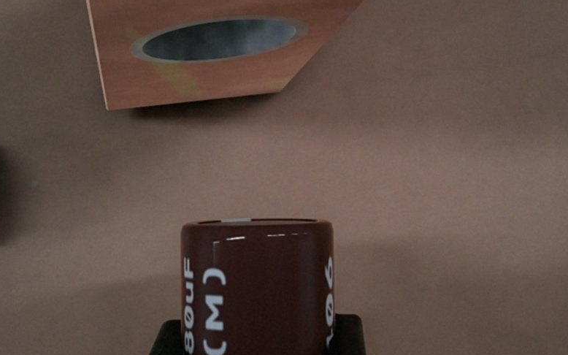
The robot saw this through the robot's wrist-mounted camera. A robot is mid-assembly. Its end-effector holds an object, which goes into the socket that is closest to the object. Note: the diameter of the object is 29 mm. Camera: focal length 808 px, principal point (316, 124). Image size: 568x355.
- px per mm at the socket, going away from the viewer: 1.2
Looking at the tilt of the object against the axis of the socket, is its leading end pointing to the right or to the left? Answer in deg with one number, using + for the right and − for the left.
7
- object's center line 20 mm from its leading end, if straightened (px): (272, 327)
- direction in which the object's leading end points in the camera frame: [-0.02, -1.00, 0.07]
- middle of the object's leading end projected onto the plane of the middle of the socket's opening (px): (232, 39)
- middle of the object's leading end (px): (257, 221)
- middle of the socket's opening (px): (220, 41)
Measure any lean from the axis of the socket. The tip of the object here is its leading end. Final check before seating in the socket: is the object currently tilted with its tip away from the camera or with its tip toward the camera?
It is tilted with its tip 4° toward the camera.
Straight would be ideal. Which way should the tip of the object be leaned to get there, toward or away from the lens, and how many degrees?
Away from the lens, 4°
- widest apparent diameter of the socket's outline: 155 px
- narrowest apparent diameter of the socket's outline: 37 px
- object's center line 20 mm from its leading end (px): (258, 327)
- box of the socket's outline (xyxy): [142, 19, 295, 60]
